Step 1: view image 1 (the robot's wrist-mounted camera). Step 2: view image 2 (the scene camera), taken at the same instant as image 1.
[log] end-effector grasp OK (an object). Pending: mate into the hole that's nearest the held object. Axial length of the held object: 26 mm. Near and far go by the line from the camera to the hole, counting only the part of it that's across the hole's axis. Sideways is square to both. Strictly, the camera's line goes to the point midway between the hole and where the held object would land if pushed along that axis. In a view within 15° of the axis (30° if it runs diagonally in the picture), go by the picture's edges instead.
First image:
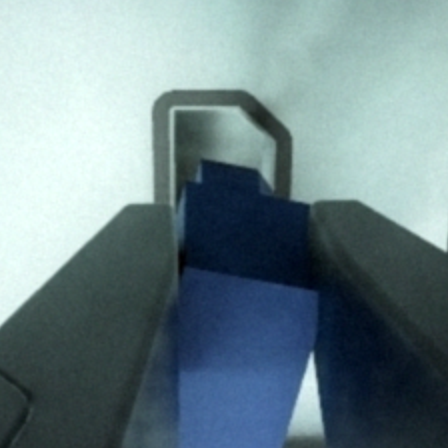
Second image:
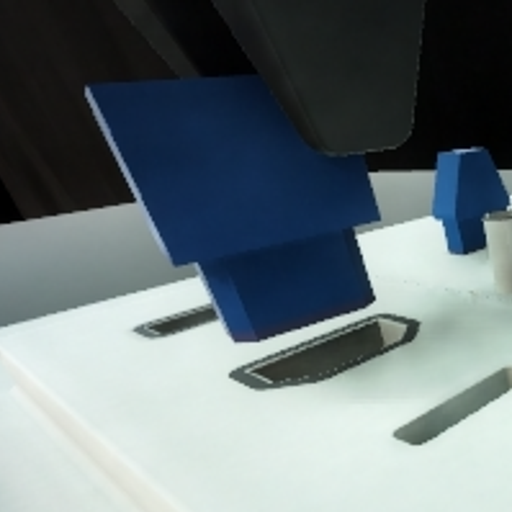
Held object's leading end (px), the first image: (221, 235)
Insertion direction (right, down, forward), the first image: [0.03, -0.41, 0.91]
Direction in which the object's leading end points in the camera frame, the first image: [0.04, -0.42, 0.91]
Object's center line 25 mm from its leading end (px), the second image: (221, 94)
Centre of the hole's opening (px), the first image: (221, 190)
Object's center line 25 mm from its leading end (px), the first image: (228, 376)
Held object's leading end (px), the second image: (305, 316)

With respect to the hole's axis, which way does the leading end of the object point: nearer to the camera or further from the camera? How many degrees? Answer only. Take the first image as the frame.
Nearer, 0.9°
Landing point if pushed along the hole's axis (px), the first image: (219, 212)
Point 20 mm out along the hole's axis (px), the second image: (286, 193)
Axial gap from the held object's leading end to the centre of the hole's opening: 5.5 mm

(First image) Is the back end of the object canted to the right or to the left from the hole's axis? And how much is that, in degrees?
Left, 0.6°
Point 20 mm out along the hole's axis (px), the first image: (228, 284)

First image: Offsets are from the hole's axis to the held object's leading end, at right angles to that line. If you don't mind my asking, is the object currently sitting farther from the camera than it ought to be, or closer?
farther

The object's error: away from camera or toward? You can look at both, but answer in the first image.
Away from the camera.
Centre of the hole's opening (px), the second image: (339, 348)
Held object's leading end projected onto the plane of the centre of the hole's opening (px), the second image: (319, 356)

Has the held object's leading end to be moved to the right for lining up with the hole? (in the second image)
Yes
